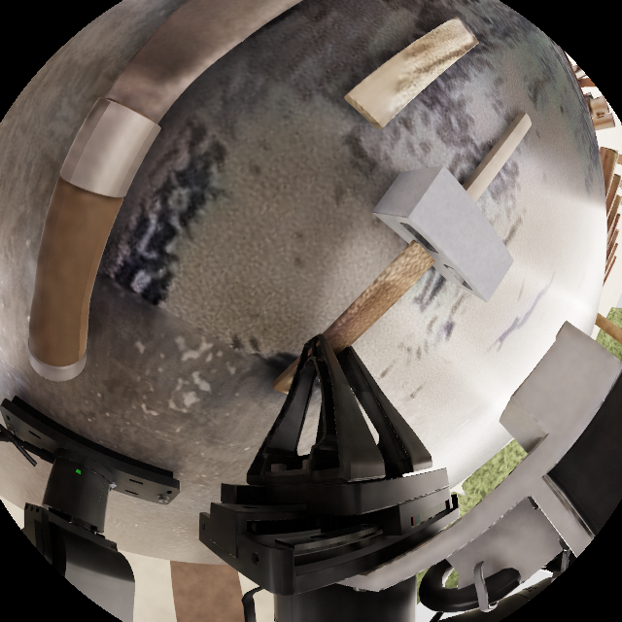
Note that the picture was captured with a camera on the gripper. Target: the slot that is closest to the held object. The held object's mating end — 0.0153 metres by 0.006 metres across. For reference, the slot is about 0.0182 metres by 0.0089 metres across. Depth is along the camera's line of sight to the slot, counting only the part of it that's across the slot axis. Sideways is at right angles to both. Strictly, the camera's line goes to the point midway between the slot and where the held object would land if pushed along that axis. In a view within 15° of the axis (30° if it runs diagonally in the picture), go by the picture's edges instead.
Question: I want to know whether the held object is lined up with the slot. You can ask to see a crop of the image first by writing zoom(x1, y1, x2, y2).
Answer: zoom(330, 200, 480, 350)
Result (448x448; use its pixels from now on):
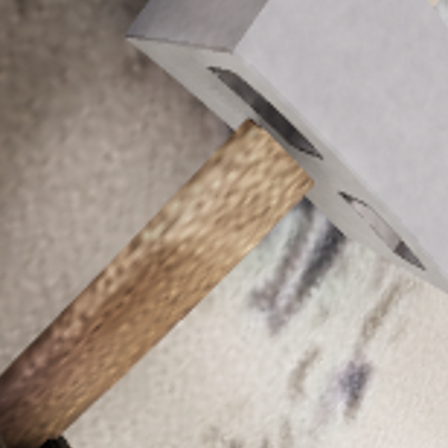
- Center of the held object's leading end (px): (284, 150)
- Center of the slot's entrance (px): (268, 113)
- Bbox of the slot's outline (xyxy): [216, 71, 315, 153]
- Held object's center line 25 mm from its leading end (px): (172, 266)
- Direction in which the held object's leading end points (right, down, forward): [0.60, -0.67, -0.45]
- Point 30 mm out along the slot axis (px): (148, 278)
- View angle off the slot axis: 77.8 degrees
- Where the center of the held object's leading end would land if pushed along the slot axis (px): (292, 139)
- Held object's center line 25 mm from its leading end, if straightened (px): (187, 283)

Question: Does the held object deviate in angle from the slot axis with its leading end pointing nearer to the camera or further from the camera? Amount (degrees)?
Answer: 9.4 degrees nearer

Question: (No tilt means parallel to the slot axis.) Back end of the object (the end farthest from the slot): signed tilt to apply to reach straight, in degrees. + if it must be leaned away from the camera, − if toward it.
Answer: -9.4°

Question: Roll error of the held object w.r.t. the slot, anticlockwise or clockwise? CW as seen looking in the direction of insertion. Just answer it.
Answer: Clockwise

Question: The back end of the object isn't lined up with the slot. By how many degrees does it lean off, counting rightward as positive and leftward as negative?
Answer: -7.6°

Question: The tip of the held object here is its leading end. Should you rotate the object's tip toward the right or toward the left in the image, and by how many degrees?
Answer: Toward the left, 7.6°

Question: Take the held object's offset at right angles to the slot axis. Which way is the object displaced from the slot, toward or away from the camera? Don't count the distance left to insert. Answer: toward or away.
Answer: away

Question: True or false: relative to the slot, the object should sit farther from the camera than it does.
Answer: False
